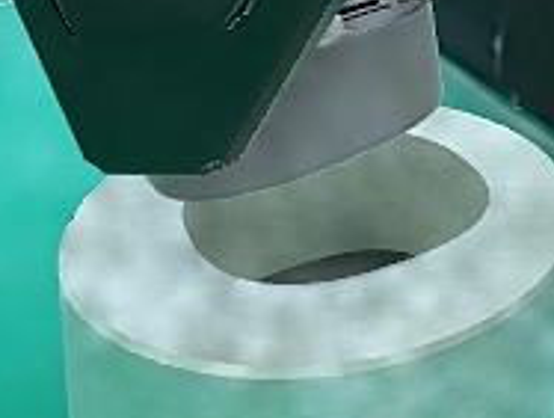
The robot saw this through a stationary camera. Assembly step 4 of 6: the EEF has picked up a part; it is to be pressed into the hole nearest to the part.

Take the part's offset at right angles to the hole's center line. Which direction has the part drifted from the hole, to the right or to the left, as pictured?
It has drifted to the left.
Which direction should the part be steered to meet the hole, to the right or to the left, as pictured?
It should be steered to the right.
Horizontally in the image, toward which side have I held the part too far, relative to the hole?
The left.
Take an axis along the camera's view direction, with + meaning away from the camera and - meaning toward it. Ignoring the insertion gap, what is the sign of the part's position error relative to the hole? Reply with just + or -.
-
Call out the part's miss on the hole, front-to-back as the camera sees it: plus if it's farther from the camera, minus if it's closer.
-1.0 mm
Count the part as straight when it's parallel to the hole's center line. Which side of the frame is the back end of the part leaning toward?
Left
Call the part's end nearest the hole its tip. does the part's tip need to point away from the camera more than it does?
yes
